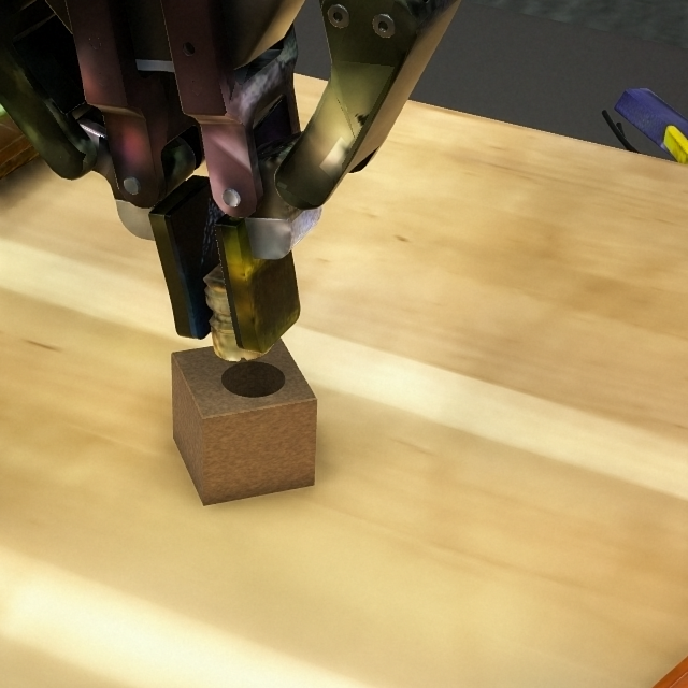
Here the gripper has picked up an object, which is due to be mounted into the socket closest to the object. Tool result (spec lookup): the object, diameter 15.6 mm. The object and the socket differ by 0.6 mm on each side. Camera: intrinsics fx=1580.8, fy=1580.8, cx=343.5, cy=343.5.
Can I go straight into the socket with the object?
No. Swing the object's back end 9.0° right and 2.9° toward the camera, pivoting on its bottom. Move the object 2 mm right and 5 mm away from the camera. Then slide it straight in.
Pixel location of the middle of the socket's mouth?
(253, 379)
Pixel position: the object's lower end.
(244, 348)
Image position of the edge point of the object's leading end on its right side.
(274, 344)
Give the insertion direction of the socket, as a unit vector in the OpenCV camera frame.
[-0.04, 0.84, 0.54]
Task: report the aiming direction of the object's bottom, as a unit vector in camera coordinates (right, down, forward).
[0.12, 0.86, 0.50]
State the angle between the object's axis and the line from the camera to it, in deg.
60.3
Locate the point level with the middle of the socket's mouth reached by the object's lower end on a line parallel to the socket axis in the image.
(244, 388)
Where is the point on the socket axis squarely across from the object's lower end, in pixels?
(253, 339)
